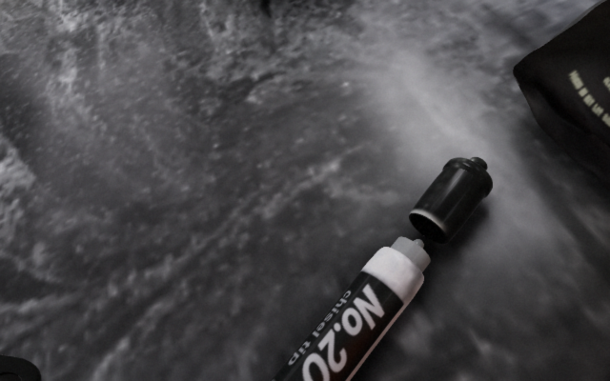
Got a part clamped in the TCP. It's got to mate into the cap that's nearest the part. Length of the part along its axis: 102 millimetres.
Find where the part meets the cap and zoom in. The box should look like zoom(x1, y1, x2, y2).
zoom(310, 140, 510, 340)
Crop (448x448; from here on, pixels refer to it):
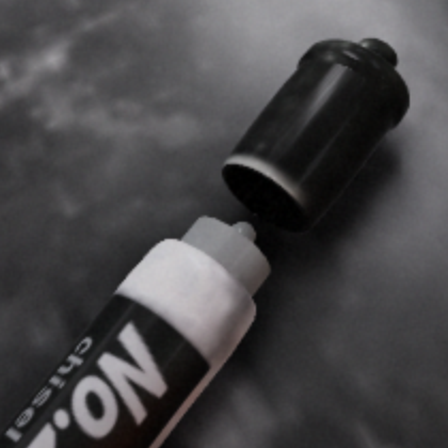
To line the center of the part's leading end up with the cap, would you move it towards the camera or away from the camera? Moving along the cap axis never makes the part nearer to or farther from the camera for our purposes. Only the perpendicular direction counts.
Towards
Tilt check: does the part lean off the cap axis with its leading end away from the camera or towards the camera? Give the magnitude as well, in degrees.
1.2 degrees away
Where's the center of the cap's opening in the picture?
x=264, y=198
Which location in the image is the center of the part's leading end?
x=249, y=225
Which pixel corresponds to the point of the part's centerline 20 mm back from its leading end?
x=166, y=329
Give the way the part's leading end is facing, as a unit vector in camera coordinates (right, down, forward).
[0.66, -0.69, 0.30]
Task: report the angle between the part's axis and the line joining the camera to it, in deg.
67.9
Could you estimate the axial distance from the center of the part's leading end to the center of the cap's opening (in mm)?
4.0
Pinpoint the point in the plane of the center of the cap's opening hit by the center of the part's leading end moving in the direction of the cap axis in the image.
x=265, y=205
